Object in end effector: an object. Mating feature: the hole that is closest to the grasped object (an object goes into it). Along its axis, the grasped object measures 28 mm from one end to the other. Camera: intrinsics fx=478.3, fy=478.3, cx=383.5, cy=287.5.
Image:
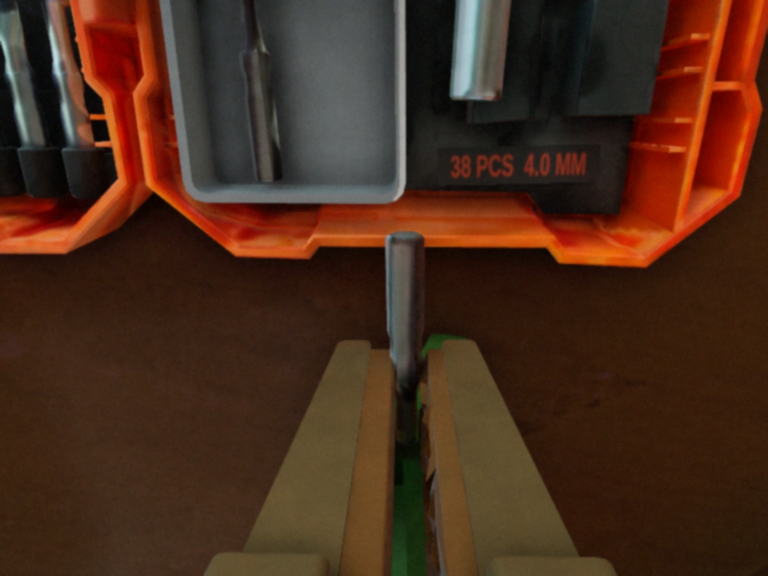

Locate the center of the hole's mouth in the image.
(391, 470)

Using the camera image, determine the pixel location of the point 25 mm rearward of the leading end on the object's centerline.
(405, 259)

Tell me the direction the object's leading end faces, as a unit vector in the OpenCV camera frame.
[0.02, 0.94, 0.33]

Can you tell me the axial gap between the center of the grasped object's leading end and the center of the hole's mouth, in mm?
2.4 mm

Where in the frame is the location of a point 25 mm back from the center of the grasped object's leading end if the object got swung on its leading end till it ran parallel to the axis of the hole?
(402, 260)

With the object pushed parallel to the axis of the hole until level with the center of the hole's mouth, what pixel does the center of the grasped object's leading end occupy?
(407, 455)

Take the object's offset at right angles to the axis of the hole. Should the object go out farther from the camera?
No

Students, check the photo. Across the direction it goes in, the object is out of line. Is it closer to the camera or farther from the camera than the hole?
Farther

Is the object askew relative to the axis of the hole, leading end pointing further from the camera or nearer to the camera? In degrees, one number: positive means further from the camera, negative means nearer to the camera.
0

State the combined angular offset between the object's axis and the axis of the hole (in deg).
1°
